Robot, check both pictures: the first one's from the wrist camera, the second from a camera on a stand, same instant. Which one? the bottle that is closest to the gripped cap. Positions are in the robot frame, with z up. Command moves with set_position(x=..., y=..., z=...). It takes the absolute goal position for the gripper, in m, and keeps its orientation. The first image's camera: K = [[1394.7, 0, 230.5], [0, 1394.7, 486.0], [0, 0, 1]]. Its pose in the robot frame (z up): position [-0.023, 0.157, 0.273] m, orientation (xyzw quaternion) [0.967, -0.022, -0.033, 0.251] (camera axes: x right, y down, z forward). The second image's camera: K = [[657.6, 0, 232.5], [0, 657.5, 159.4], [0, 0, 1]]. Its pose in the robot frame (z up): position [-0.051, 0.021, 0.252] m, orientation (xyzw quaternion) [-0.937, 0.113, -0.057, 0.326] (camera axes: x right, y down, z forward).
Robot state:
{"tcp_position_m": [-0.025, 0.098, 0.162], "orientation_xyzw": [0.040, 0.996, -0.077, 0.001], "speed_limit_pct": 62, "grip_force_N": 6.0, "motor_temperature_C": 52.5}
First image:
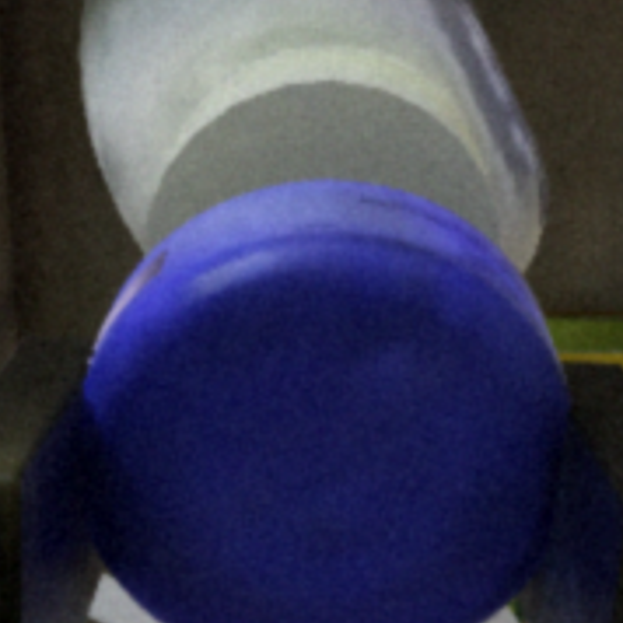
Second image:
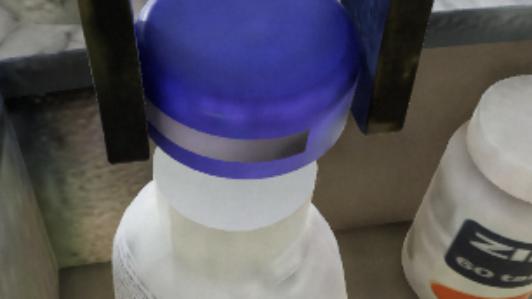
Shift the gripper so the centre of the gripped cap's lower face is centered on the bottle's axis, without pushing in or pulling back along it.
set_position(x=-0.025, y=0.102, z=0.162)
